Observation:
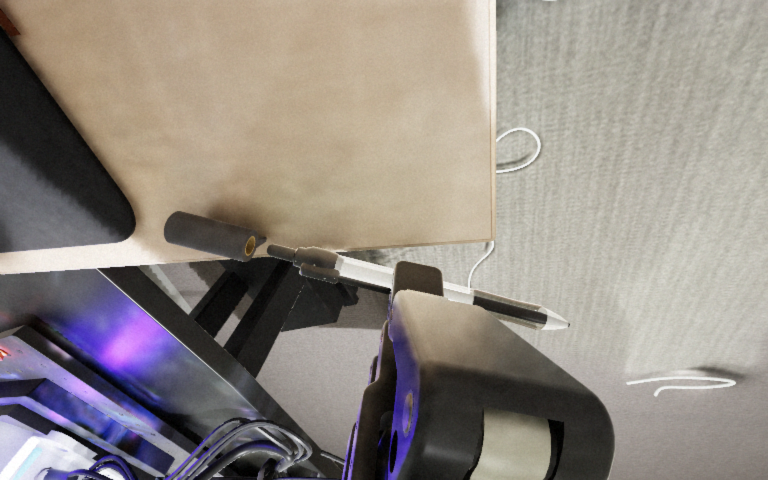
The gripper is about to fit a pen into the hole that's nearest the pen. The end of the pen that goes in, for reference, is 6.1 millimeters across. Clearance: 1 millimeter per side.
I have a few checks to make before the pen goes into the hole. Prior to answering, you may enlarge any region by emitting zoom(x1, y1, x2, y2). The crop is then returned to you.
zoom(190, 210, 310, 330)
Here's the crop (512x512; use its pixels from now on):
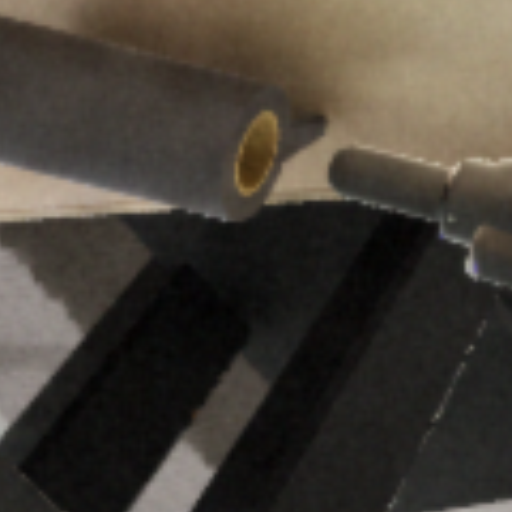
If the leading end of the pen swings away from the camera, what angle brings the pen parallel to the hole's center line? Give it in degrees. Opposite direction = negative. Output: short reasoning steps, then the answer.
If it were straight, the pen would be seen about 70° from end-on
It's seen about 71° from end-on
Its tail end leans 71 - 70 = 1° further from the camera, so its leading end points nearer to the camera
=> 1
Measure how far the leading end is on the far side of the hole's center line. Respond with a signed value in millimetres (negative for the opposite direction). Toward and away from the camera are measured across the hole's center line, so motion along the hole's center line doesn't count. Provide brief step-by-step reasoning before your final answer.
Leading end at (334, 166), hole at (257, 153)
Gap along the axis ≈ 7.5 mm
Pushed straight in, it lands at (268, 150)
Its miss has a component of 9.9 px further from the camera
Scale that way ≈ 3.78 px/mm
Offset = 9.9 / 3.78 = 2.6 mm
=> 2.6
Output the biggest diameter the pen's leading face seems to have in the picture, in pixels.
55
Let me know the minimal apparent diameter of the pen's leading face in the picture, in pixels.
19
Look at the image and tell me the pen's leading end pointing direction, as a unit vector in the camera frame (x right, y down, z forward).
[-0.97, -0.24, 0.01]
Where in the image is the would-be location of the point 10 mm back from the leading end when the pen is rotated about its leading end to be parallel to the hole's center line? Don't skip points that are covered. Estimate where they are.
(422, 189)
